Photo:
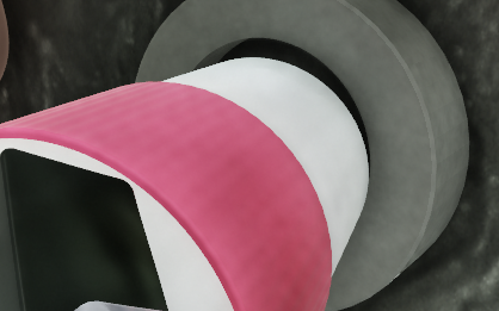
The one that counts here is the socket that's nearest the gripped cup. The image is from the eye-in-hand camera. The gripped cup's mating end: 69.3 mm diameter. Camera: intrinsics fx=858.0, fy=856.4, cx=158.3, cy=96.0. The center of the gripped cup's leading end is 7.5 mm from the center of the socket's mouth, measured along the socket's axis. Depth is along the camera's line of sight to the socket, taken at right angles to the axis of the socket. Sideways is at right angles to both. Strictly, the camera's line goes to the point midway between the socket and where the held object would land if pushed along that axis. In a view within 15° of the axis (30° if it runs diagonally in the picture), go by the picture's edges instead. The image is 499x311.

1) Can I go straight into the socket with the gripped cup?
Not yet. Tilt the gripped cup's back end 7° up in the image and 9° away from the camera, pivoting on its leading end. Shift the gripped cup 3.5 mm up in the image and 1.4 mm away from the camera. Then guide it straight in.
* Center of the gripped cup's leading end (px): (260, 163)
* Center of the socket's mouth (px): (264, 149)
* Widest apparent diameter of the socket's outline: 226 px
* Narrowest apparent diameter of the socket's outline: 187 px
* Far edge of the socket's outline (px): (185, 185)
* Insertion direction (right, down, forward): [0.61, -0.18, 0.77]
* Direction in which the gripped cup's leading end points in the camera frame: [0.44, -0.22, 0.87]
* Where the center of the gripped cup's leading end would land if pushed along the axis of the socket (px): (272, 157)
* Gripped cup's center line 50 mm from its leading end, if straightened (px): (163, 209)
